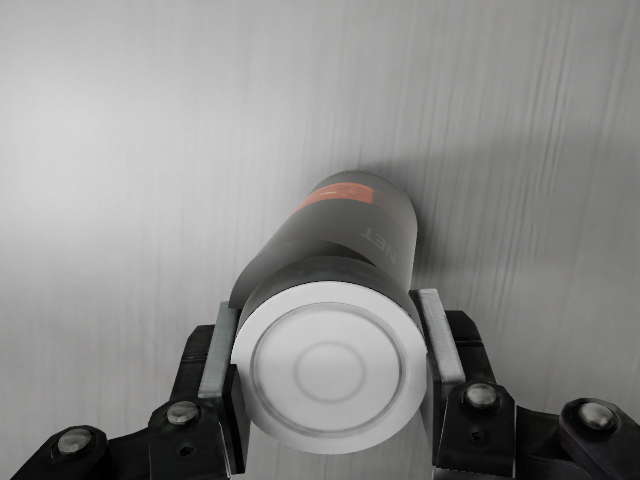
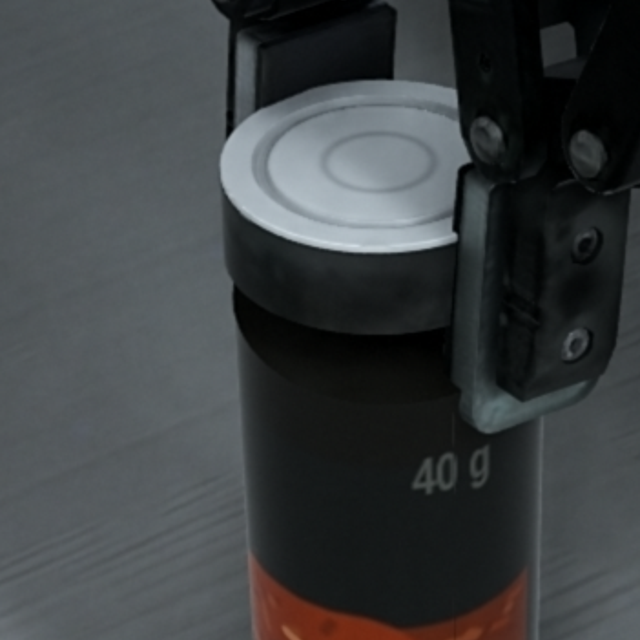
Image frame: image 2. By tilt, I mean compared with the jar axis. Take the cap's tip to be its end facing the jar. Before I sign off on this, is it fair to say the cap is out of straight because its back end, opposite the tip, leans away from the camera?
Yes
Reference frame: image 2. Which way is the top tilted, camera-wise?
Away from the camera.
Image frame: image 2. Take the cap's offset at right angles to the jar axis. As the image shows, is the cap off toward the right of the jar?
No
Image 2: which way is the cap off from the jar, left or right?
left
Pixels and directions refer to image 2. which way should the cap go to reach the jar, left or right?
right
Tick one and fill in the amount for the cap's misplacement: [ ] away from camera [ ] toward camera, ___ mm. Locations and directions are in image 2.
Away from camera, 4.4 mm
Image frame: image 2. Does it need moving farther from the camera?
No.
